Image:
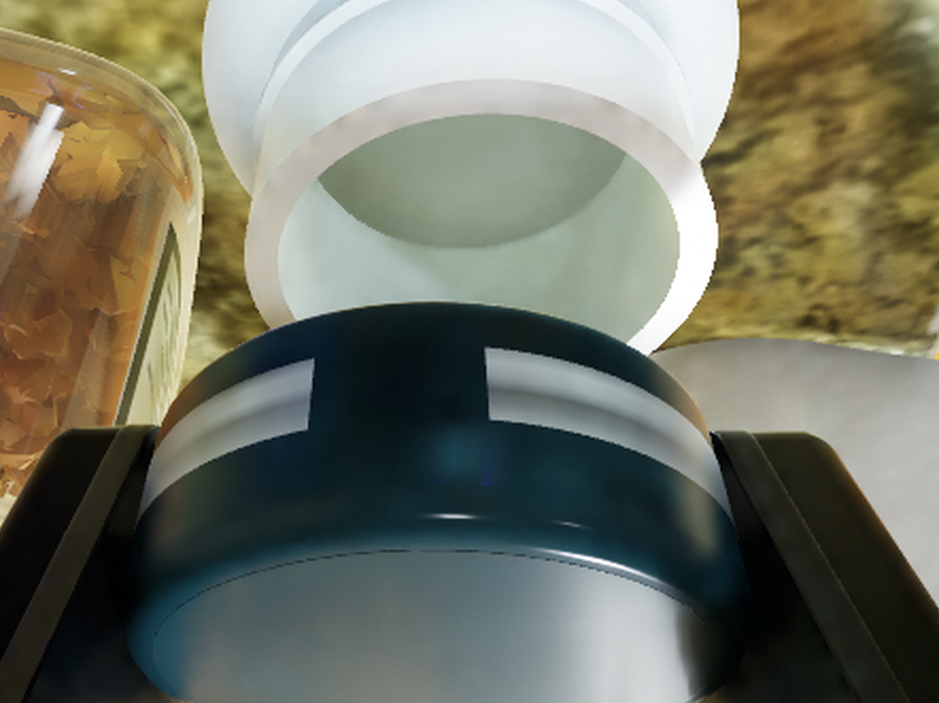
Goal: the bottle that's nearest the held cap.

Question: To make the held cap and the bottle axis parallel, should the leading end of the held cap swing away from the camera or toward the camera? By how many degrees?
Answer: 0°
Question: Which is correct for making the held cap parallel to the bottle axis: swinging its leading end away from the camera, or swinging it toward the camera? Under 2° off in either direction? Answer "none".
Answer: none
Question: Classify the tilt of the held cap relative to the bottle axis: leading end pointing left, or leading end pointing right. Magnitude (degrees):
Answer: 0°
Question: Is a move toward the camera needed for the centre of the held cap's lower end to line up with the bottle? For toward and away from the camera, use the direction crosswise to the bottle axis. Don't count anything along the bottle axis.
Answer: Yes
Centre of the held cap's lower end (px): (429, 478)
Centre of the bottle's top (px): (475, 278)
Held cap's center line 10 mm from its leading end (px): (431, 612)
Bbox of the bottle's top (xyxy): [243, 79, 715, 410]
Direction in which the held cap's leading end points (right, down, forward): [0.02, -0.76, 0.65]
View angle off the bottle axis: 47°
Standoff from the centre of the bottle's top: 14.8 mm
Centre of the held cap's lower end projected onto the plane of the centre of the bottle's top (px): (427, 323)
